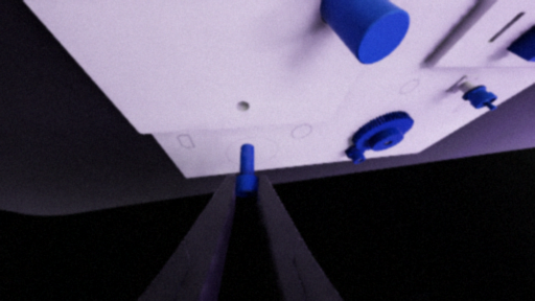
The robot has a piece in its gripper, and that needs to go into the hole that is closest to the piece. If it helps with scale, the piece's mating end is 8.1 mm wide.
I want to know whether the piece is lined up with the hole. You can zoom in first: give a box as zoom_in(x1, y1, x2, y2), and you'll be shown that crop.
zoom_in(180, 90, 330, 240)
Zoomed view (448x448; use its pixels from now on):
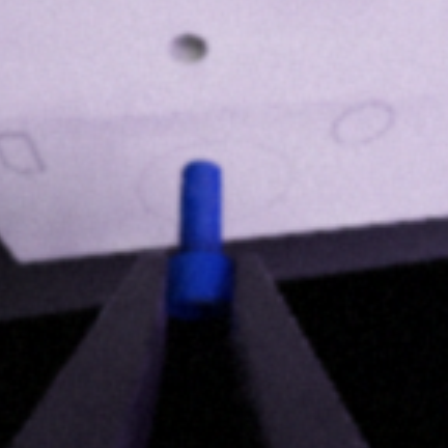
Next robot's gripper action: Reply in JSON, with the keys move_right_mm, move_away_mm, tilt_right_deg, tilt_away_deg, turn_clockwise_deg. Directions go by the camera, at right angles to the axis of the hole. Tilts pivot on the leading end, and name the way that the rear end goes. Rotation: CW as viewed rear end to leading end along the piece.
{"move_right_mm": 0.3, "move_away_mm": -2.2, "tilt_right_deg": 7, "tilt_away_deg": 1, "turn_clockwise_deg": 0}
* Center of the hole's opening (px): (187, 50)
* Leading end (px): (201, 171)
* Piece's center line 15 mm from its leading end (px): (200, 238)
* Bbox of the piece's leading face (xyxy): [181, 159, 222, 182]
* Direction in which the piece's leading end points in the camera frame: [-0.05, -0.84, 0.55]
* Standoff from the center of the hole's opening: 32.8 mm
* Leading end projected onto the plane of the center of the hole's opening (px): (187, 57)
